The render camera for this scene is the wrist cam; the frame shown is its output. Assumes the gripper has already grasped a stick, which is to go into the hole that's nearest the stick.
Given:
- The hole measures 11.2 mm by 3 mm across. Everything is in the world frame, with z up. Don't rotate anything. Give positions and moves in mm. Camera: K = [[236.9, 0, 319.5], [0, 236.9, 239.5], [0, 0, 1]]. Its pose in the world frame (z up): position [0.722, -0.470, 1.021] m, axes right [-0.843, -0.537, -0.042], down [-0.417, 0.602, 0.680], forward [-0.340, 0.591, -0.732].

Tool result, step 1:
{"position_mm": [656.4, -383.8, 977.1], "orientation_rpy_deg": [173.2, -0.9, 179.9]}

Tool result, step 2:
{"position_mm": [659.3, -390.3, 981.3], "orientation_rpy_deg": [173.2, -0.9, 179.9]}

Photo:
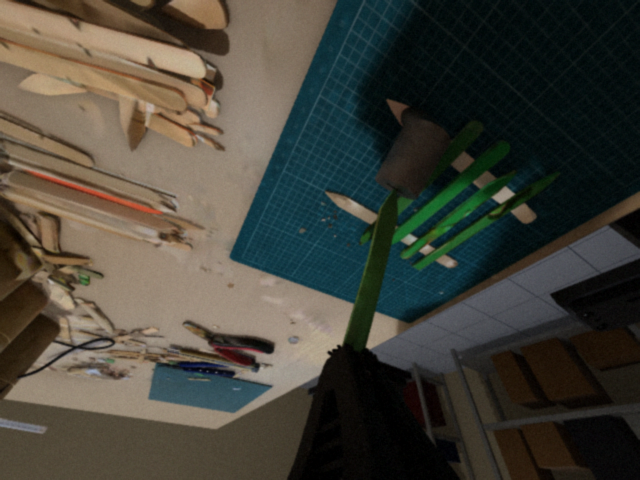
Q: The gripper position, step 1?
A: [656.4, -383.8, 977.1]
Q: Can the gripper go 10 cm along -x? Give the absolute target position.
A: [559.3, -390.3, 981.3]
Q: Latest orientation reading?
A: [173.2, -0.9, 179.9]
